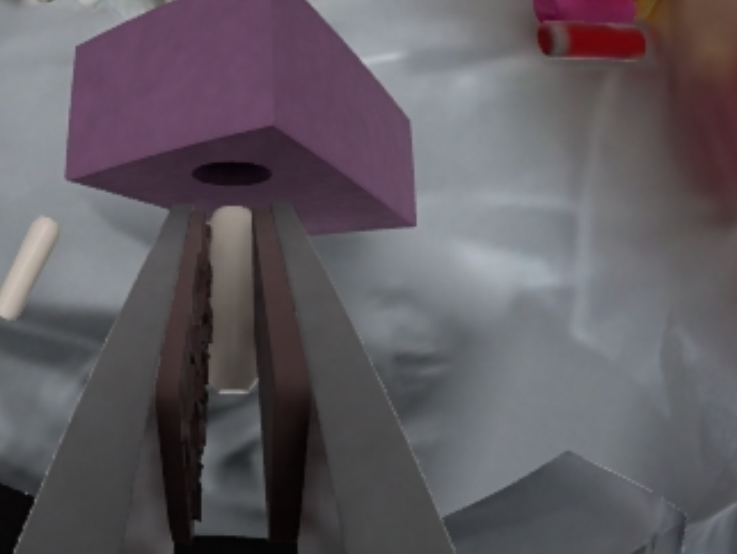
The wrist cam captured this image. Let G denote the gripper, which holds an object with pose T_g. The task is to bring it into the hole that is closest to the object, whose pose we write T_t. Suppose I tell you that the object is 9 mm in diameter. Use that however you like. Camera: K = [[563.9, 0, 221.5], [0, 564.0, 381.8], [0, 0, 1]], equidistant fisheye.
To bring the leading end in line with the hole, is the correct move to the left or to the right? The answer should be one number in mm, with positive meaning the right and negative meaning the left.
-0.3
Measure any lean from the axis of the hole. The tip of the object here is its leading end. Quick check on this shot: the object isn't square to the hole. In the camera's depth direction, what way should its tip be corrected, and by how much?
Toward the camera, 12°
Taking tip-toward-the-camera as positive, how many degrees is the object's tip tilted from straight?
-12 degrees
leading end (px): (233, 211)
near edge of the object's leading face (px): (233, 201)
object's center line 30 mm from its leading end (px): (233, 375)
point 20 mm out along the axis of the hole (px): (231, 281)
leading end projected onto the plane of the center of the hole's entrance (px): (233, 174)
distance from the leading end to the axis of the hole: 0.3 mm
